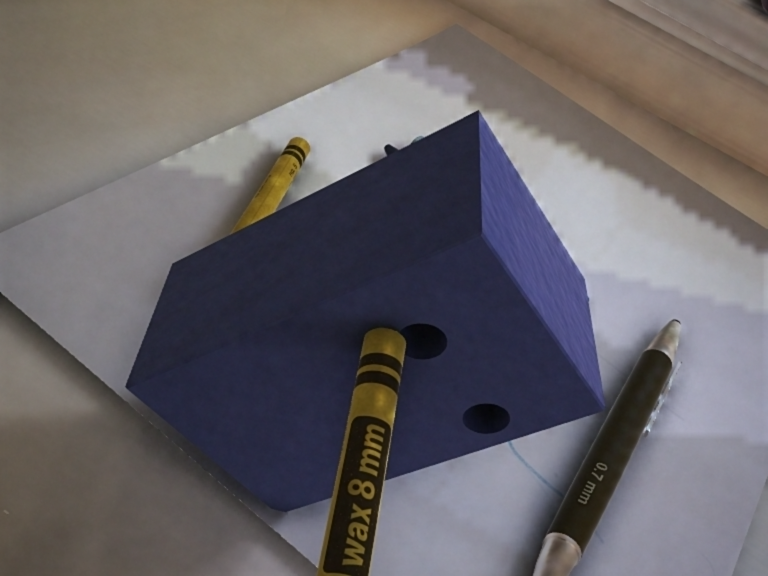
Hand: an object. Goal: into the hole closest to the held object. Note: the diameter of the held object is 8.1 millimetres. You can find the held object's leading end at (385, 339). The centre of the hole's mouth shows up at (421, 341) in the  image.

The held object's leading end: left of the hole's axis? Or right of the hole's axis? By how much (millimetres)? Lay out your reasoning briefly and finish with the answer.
Leading end at (385, 339), hole at (421, 341)
Gap along the axis ≈ 0.7 mm
Pushed straight in, it lands at (385, 337)
Its miss has a component of 36.1 px left
Scale that way ≈ 5.21 px/mm
Offset = 36.1 / 5.21 = 6.9 mm
Answer: left, 6.9 mm
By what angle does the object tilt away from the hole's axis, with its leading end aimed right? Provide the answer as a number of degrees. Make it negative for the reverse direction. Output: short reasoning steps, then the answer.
Leading end at (385, 339)
30 mm back along its center line: (360, 480)
If it were straight, that would be at (373, 470)
The difference has a component of 13.2 px left
At about 5.99 px/mm, that's 13.2 / 5.99 = 2.2 mm
Its rear end leans asin(2.2 / 30) = 4° that way, so its leading end points right
Answer: 4
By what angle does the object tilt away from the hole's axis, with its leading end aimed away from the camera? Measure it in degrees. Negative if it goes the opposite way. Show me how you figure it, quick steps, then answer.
Leading end at (385, 339)
30 mm back along its center line: (360, 480)
If it were straight, that would be at (373, 470)
The difference has a component of 13.3 px farther from the camera
At about 3.52 px/mm, that's 13.3 / 3.52 = 3.8 mm
Its rear end leans asin(3.8 / 30) = 7° that way, so its leading end points closer to the camera
Answer: -7
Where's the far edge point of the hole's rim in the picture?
(419, 359)
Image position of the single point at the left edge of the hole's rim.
(395, 340)
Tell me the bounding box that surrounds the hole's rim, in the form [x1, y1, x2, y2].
[395, 323, 447, 359]
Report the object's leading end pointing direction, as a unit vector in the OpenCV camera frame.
[0.14, -0.75, 0.64]
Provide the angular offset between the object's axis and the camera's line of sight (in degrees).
53 deg
